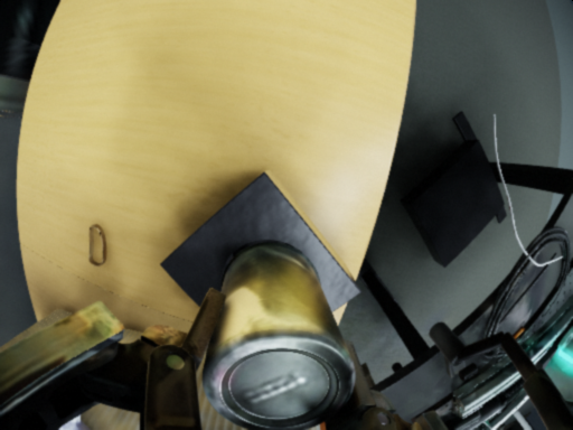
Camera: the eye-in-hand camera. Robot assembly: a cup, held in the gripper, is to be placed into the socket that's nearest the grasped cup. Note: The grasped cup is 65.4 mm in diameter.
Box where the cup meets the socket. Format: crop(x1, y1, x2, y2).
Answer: crop(120, 110, 440, 430)
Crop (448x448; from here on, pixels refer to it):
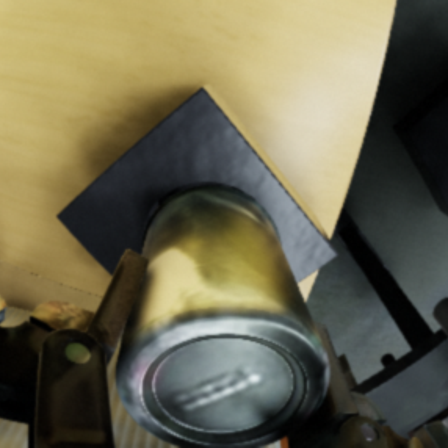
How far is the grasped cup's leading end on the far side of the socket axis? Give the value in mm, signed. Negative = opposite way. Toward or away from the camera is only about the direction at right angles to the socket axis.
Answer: -0.4
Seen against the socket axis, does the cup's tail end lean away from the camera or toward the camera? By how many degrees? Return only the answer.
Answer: toward, 9°
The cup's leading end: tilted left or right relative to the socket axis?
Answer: left
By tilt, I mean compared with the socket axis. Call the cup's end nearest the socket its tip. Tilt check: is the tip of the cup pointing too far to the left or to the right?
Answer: left
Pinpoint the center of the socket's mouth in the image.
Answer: [209, 246]
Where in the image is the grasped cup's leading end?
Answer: [212, 253]
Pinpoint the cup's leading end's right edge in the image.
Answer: [281, 258]
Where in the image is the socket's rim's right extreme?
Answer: [277, 252]
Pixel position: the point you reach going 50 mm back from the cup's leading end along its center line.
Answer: [216, 307]
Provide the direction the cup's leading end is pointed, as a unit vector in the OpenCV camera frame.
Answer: [-0.09, -0.06, 0.99]
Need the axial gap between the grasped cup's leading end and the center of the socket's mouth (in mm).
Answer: 8.0 mm
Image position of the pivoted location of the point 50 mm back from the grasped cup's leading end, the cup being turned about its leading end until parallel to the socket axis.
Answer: [205, 325]
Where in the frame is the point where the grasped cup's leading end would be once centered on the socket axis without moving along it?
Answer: [208, 254]
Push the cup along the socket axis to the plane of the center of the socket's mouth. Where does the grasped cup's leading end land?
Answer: [212, 245]
